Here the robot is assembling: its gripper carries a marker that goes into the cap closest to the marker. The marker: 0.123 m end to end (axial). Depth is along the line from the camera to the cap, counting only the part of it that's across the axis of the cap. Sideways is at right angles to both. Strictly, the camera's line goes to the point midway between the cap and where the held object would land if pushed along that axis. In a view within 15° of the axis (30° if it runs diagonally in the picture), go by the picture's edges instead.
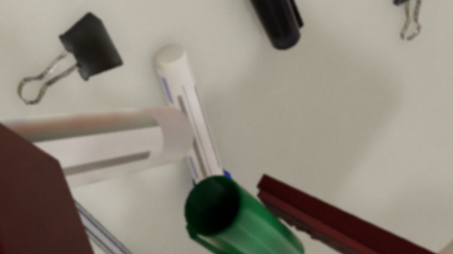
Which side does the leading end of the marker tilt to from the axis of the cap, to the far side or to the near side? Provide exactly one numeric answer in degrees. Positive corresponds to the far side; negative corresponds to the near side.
24

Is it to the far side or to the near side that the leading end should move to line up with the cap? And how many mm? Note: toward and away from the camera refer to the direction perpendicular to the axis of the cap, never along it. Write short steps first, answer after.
Leading end at [167, 134], cap at [213, 205]
Gap along the axis ≈ 18.7 mm
Pushed straight in, it lands at [203, 163]
Its miss has a component of 33.9 px to the far side
Scale that way ≈ 3.39 px/mm
Offset = 33.9 / 3.39 = 10.0 mm
Answer: 10.0 mm to the near side

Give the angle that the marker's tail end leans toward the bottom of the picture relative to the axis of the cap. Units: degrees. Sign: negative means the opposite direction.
14
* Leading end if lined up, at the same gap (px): [177, 179]
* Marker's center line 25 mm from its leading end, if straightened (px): [112, 90]
